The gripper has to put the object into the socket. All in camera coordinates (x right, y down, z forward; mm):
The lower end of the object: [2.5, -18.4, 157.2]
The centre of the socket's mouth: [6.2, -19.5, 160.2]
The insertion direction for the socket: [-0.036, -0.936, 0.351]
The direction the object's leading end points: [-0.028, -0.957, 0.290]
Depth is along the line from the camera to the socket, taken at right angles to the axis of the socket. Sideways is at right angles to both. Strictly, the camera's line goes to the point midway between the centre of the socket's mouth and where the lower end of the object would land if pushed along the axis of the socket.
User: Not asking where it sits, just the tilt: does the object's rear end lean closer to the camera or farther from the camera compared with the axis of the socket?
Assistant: Farther
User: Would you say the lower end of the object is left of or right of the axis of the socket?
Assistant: Left
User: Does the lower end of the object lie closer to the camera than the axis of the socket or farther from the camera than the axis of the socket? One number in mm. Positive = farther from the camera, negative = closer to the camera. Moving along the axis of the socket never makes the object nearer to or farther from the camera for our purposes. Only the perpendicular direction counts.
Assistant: -2.6
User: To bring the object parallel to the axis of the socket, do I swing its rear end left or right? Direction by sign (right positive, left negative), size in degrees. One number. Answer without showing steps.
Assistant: 1
